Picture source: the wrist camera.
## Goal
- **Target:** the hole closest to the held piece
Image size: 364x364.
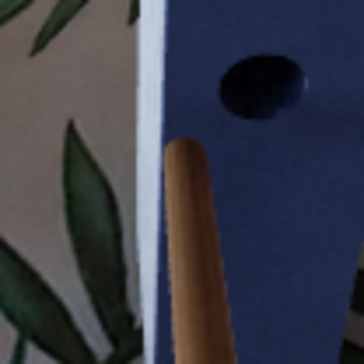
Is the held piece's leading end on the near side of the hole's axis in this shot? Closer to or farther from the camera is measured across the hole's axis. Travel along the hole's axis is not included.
no
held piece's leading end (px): (184, 147)
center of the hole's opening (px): (262, 88)
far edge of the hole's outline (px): (265, 120)
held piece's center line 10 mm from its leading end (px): (193, 237)
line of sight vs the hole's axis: 43 degrees
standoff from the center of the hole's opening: 3.4 mm
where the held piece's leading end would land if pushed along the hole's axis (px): (181, 119)
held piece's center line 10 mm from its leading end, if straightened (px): (193, 237)
